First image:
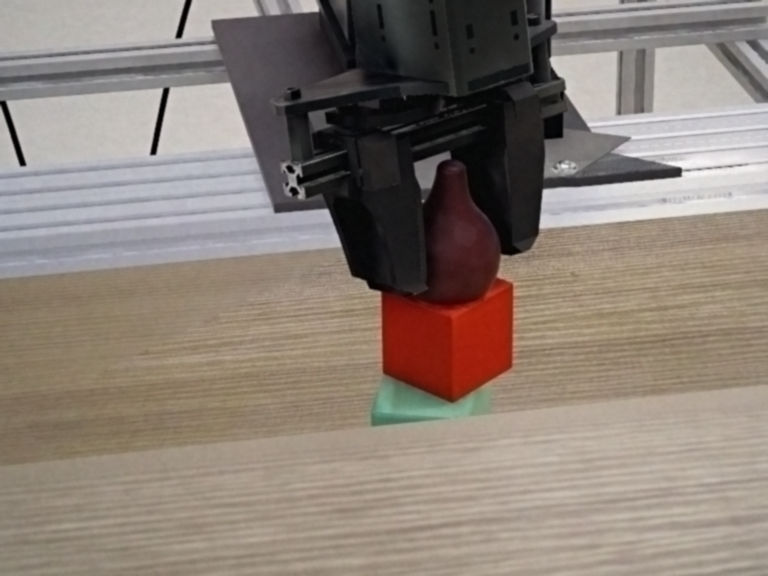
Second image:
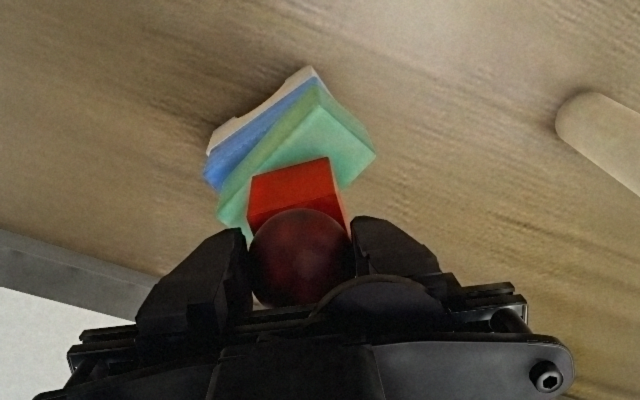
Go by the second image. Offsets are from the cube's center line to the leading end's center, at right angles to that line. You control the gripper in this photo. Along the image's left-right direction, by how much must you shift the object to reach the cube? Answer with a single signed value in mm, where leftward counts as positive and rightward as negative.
-0.6 mm
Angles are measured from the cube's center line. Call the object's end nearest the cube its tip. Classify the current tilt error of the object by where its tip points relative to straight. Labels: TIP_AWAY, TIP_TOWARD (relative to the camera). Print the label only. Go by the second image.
TIP_TOWARD
